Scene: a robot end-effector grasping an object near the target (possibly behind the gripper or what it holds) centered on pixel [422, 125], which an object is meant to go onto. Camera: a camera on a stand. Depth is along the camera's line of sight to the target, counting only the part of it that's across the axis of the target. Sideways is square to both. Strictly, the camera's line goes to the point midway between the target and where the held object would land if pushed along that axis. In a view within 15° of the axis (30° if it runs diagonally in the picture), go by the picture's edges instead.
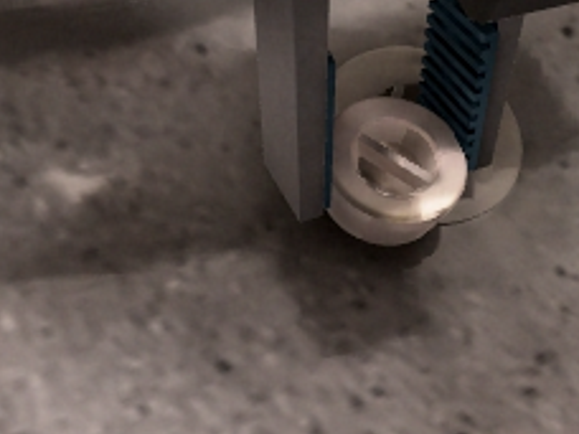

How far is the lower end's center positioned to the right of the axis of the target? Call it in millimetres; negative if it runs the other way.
-2.9
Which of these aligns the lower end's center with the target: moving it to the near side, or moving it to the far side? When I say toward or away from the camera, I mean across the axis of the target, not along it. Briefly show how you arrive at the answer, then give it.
Lower end at (380, 189), target at (422, 125)
Gap along the axis ≈ 1.4 mm
Pushed straight on, it lands at (379, 192)
Its miss has a component of 79.0 px to the near side
Scale that way ≈ 3.08 px/mm
Offset = 79.0 / 3.08 = 25.6 mm
Answer: Far side
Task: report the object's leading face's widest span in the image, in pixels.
127 px
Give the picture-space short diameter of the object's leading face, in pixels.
107 px
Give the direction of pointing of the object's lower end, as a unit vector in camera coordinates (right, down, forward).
[-0.20, 0.51, 0.84]
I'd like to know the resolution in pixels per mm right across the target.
3.7
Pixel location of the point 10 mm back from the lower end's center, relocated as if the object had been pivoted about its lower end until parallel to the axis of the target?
(390, 169)
